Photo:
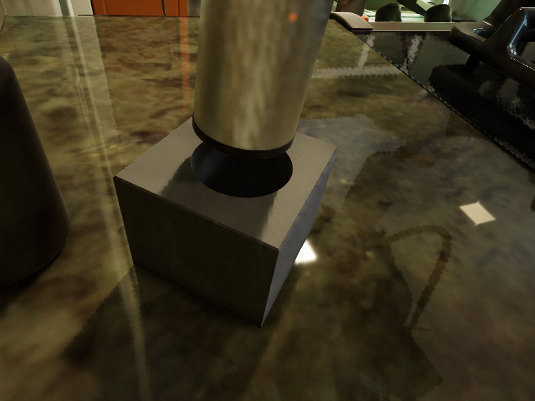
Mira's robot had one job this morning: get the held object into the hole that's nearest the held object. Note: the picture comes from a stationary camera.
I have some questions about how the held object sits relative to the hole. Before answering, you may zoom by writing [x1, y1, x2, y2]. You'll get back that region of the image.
[70, 0, 370, 300]
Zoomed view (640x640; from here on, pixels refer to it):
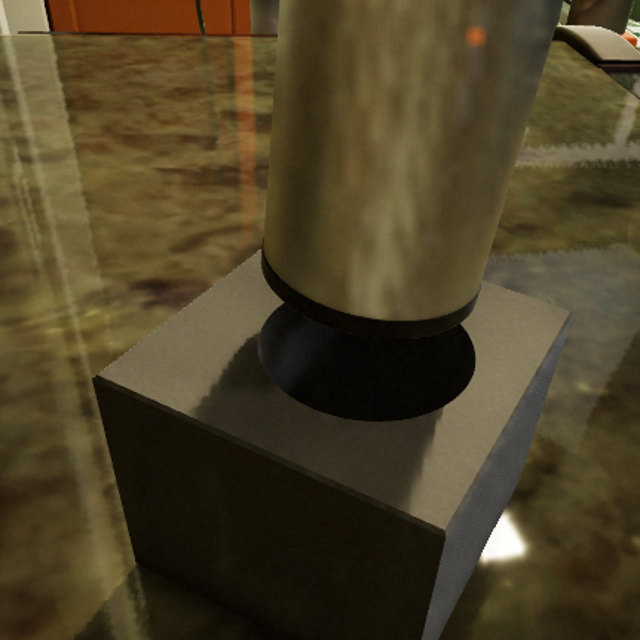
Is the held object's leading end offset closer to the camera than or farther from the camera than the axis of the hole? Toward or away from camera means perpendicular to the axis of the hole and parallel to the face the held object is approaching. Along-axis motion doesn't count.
Farther
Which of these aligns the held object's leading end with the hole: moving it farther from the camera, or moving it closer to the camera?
Closer
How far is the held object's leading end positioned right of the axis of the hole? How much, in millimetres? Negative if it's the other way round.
-1
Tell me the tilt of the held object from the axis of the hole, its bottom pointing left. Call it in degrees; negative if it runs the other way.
4
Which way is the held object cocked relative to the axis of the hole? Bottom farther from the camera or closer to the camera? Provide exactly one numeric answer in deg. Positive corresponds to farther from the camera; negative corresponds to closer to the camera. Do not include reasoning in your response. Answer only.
-2
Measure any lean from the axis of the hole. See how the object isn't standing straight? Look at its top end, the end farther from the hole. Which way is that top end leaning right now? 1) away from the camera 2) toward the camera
1
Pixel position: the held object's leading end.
(371, 274)
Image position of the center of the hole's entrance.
(368, 345)
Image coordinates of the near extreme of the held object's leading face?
(365, 338)
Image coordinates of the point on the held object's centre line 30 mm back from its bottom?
(410, 53)
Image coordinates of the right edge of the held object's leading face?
(476, 293)
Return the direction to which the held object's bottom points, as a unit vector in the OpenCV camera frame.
[-0.20, 0.72, 0.66]
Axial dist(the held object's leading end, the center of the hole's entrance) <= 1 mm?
No
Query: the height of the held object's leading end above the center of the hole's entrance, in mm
11 mm
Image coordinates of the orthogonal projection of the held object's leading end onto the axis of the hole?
(374, 283)
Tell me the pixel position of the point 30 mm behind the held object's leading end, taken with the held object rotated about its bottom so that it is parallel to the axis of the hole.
(391, 52)
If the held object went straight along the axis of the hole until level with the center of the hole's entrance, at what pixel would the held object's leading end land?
(365, 337)
